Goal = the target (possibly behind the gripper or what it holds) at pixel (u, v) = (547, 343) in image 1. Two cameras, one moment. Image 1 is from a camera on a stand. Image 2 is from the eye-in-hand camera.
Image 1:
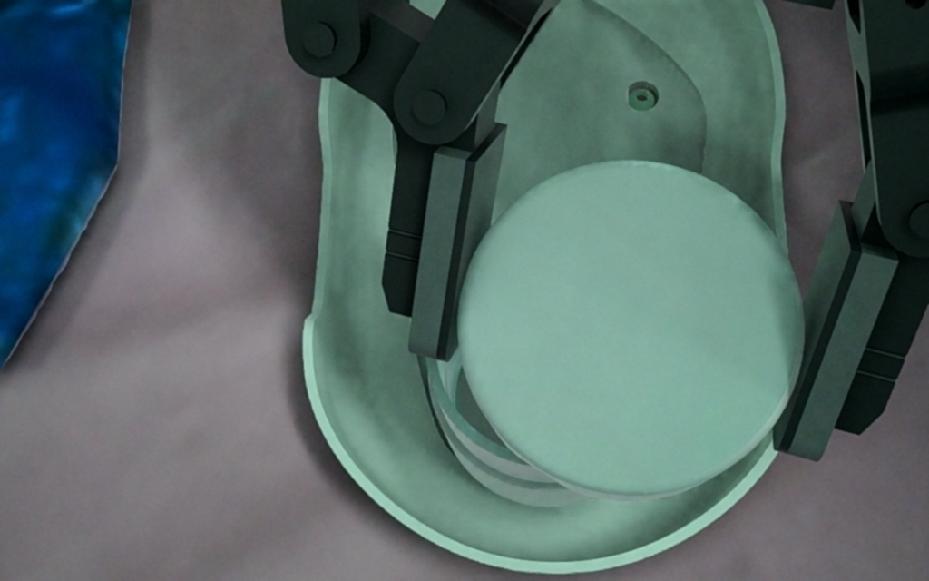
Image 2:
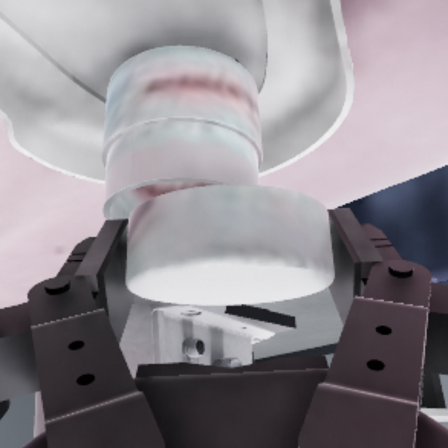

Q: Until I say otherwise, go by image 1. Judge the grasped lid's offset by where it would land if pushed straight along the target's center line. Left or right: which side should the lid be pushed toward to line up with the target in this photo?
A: left
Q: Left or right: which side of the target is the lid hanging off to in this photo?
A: right
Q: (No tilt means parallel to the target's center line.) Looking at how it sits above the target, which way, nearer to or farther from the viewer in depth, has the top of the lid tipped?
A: Toward the viewer
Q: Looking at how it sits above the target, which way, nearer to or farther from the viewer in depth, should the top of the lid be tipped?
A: Away from the viewer
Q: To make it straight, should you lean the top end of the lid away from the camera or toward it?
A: away
